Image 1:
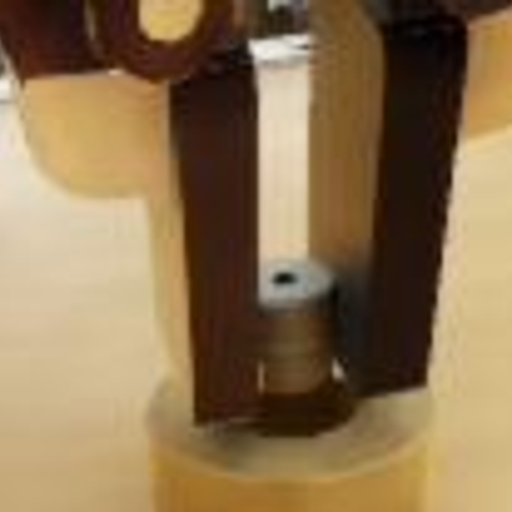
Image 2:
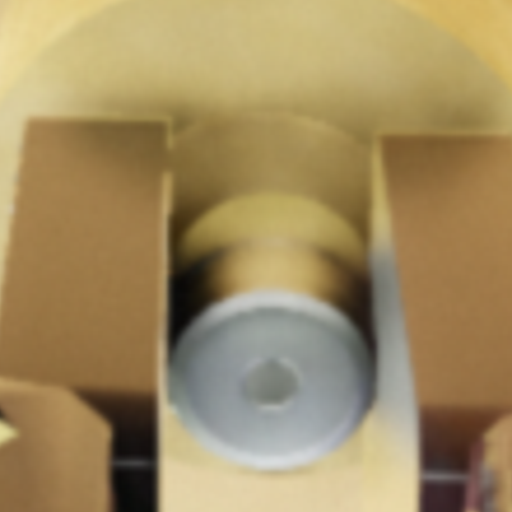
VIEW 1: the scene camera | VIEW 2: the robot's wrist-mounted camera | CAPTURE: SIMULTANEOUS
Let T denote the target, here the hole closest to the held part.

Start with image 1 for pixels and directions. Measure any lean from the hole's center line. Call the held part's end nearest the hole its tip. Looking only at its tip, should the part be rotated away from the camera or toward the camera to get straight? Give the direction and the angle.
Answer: Toward the camera, 6°
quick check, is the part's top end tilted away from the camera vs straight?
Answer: no
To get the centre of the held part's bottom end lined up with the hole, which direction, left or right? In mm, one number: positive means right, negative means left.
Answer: 0.5
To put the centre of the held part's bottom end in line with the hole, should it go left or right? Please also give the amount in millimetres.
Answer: Right, 0.5 mm
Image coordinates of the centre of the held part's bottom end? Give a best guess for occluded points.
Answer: [285, 368]
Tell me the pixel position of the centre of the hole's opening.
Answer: [289, 402]
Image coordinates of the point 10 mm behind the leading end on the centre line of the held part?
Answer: [284, 282]
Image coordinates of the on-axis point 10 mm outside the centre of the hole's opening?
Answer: [291, 315]
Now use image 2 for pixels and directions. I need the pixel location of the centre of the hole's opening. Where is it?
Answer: [264, 237]
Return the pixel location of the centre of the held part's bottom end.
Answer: [271, 281]
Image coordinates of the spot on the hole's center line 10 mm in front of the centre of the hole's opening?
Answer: [254, 346]
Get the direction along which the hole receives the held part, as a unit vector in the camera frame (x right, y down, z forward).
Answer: [0.01, -0.58, 0.81]
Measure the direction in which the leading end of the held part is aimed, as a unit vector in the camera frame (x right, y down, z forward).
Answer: [-0.04, -0.51, 0.86]
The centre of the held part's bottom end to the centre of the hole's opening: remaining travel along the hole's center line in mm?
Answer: 4.2 mm
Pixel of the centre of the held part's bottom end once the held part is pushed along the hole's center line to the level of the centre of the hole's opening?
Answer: [275, 237]
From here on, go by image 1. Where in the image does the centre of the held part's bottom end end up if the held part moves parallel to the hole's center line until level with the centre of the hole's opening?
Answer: [284, 403]
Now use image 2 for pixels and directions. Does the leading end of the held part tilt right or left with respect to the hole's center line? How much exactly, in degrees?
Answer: Left, 2°
